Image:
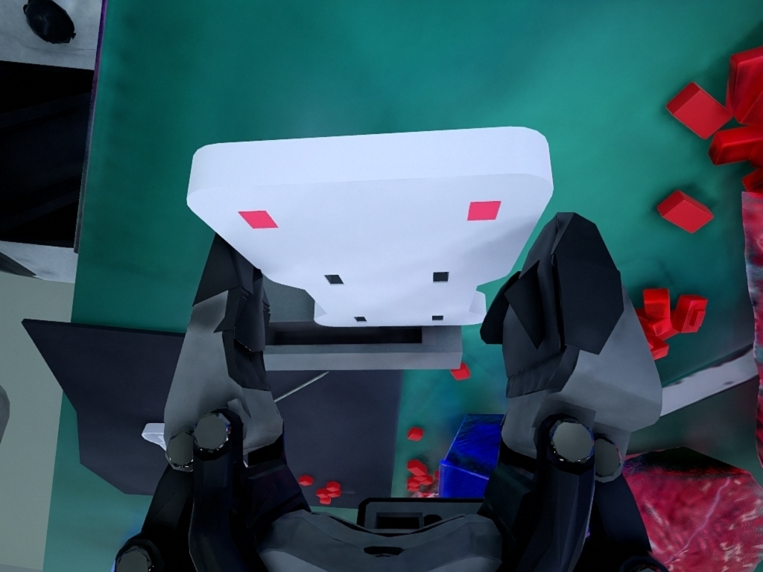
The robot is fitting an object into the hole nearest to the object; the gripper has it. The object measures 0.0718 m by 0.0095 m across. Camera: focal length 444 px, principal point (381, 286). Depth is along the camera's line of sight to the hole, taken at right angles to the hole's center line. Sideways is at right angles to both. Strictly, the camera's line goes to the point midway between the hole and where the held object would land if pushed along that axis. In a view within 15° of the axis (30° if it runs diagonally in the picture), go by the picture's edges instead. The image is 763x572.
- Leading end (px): (400, 315)
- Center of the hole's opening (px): (340, 332)
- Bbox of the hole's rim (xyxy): [261, 318, 422, 345]
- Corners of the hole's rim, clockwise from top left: (264, 322), (421, 318), (422, 343), (261, 345)
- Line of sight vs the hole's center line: 21°
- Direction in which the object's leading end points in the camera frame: [0.10, 0.29, 0.95]
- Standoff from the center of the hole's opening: 0.24 cm
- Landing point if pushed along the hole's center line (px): (401, 317)
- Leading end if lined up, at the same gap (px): (339, 330)
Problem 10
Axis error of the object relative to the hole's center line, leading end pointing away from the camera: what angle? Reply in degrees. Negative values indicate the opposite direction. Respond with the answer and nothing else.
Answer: 6
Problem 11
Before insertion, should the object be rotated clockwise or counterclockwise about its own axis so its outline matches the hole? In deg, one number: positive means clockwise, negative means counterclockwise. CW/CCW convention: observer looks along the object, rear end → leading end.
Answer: 0
